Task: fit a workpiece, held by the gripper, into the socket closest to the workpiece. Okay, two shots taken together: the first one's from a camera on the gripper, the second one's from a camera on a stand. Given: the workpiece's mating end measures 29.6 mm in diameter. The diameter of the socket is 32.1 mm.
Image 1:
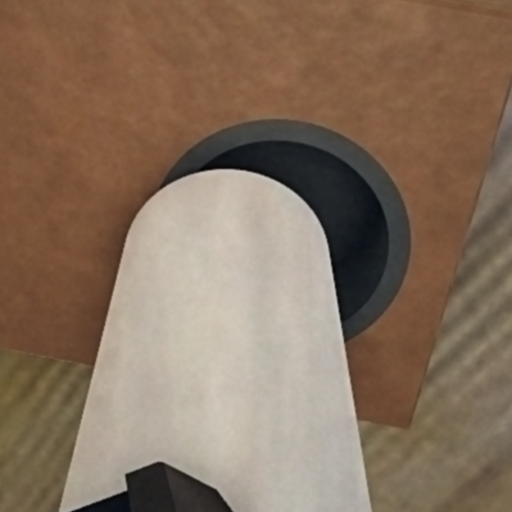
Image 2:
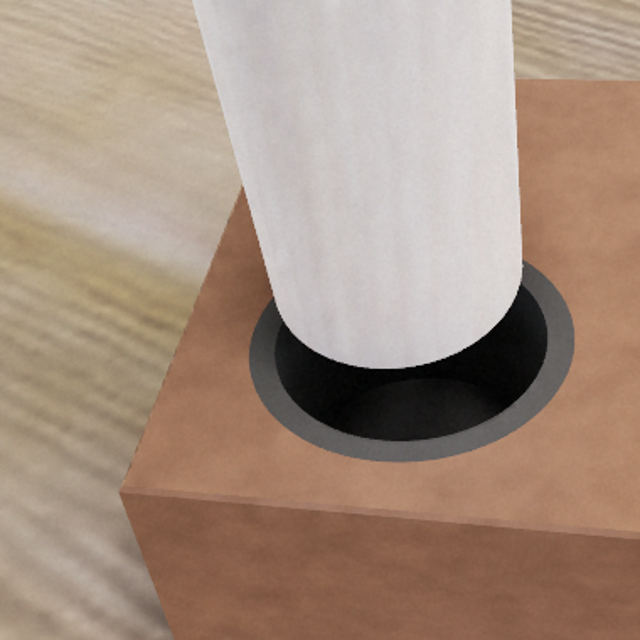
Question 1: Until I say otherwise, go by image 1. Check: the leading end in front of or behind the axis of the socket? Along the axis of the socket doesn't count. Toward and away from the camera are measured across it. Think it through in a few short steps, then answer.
Image 1: leading end at x=226, y=263, socket at x=277, y=244
Image 2: leading end at x=396, y=272, socket at x=409, y=339
Let g be the gap along the axis, d the offset away from image 1's camera, and s the offset to the right in image 1
s ≈ -6.6 mm
In image 1 it looks 4.0 mm out along the axis: 0.43 g + 0.9 d + 0.05 s = 4.0
In image 2 it looks 8.1 mm out along the axis: 0.73 g + 0.19 d - 0.66 s = 8.1
Solving: g = 4.4 mm, d = 2.7 mm
Answer: behind

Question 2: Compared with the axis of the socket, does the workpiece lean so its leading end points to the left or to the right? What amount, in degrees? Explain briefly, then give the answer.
Leading end at x=226, y=263
30 mm back along its center line: x=221, y=383
If it were straight, that would be at x=193, y=377
The difference has a component of 28.7 px to the right
At about 8.59 px/mm, that's 28.7 / 8.59 = 3.3 mm
Its back end leans asin(3.3 / 30) = 6° that way, so its leading end points to the left
Answer: left, 6°

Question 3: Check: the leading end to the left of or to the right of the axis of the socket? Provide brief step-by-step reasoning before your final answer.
Leading end at x=226, y=263, socket at x=277, y=244
Gap along the axis ≈ 4.4 mm
Pushed straight in, it lands at x=229, y=250
Its miss has a component of 44.9 px to the left
Scale that way ≈ 6.8 px/mm
Offset = 44.9 / 6.8 = 6.6 mm
Answer: left

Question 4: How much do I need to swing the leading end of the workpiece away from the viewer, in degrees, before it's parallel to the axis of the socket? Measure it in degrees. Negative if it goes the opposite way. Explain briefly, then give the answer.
Leading end at x=226, y=263
30 mm back along its center line: x=221, y=383
If it were straight, that would be at x=193, y=377
The difference has a component of 0.3 px away from the viewer
At about 7.1 px/mm, that's 0.3 / 7.1 = 0.0 mm
Its back end leans asin(0.0 / 30) = 0° that way
Answer: 0

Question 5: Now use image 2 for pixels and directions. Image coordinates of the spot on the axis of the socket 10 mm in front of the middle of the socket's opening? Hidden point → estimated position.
x=403, y=274

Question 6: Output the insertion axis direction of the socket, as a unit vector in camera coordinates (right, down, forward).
[0.11, 0.64, 0.76]

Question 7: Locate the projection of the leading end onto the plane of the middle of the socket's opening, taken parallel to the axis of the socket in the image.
x=399, y=300

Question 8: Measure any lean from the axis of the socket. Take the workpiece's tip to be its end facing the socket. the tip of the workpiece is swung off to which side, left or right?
right

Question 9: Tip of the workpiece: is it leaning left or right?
Right.
